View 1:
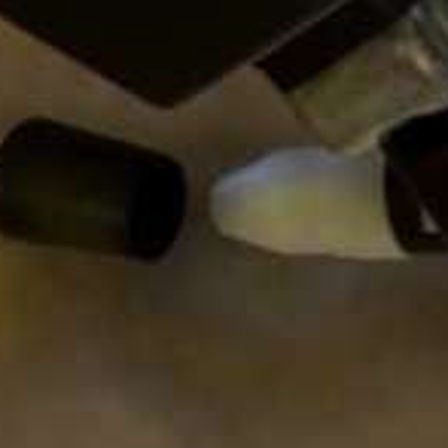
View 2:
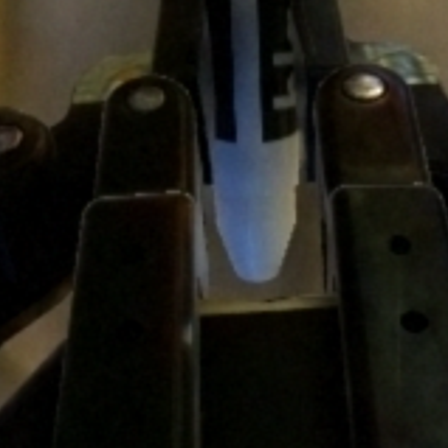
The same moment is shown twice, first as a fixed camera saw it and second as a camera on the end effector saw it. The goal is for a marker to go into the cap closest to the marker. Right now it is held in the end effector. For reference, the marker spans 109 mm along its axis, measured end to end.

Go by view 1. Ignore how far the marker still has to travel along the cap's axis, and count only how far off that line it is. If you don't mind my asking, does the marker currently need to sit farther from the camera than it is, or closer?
closer
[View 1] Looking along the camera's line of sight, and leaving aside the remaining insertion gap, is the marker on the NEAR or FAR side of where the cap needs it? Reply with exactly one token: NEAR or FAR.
FAR
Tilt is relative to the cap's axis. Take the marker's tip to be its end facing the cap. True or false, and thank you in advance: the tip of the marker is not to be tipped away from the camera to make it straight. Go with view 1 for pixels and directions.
True
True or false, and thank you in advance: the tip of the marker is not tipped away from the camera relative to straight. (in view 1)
False
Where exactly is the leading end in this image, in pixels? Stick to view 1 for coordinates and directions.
x=226, y=205
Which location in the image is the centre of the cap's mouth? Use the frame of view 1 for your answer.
x=158, y=209
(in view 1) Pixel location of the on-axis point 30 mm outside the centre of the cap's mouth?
x=359, y=251
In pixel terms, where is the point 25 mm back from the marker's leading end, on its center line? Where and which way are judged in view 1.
x=387, y=194
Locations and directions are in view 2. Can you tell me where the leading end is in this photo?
x=257, y=270
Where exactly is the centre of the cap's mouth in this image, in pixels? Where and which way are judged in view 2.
x=297, y=308
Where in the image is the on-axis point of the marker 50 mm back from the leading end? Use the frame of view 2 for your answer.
x=248, y=9
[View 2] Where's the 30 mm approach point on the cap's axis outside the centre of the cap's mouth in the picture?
x=295, y=146
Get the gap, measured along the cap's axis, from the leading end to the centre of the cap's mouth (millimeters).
6.6 mm
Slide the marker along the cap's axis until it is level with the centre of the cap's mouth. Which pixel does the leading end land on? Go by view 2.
x=258, y=305
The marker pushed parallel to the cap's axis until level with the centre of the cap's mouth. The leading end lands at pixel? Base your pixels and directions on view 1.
x=186, y=197
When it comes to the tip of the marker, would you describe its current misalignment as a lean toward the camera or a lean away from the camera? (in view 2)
Away
